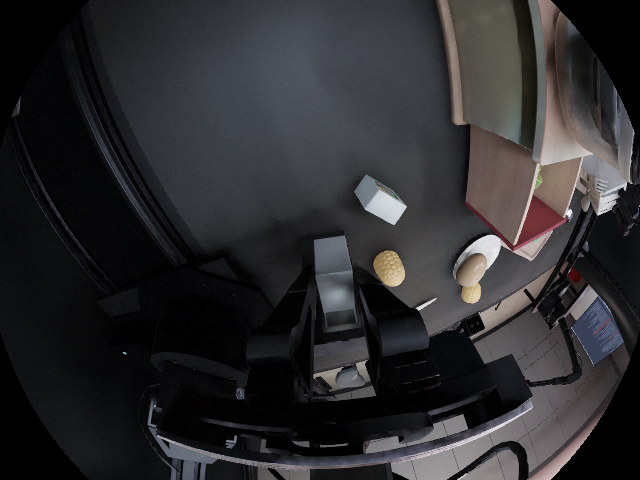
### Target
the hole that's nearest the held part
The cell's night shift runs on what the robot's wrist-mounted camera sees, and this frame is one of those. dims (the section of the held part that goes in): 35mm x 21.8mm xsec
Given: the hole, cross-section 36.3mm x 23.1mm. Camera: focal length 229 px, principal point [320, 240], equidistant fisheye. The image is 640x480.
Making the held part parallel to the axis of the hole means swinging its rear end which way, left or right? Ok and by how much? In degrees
0°
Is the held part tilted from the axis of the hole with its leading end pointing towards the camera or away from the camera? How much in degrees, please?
2° towards
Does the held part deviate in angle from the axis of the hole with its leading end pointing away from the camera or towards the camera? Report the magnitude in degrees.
2° towards
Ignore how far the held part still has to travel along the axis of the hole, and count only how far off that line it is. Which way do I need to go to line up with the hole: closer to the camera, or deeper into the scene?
Closer to the camera.
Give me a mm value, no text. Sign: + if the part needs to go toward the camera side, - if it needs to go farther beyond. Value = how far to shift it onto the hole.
1.5
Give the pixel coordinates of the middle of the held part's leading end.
[336, 291]
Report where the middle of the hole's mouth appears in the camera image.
[338, 304]
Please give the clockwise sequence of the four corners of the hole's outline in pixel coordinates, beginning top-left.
[321, 288], [350, 284], [358, 322], [325, 327]
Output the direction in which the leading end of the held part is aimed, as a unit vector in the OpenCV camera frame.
[0.14, 0.79, 0.59]
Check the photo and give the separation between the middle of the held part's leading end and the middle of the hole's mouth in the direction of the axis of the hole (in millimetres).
13.7
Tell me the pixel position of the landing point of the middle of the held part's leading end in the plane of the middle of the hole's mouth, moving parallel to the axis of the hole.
[338, 303]
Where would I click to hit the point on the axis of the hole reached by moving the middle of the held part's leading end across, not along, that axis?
[337, 293]
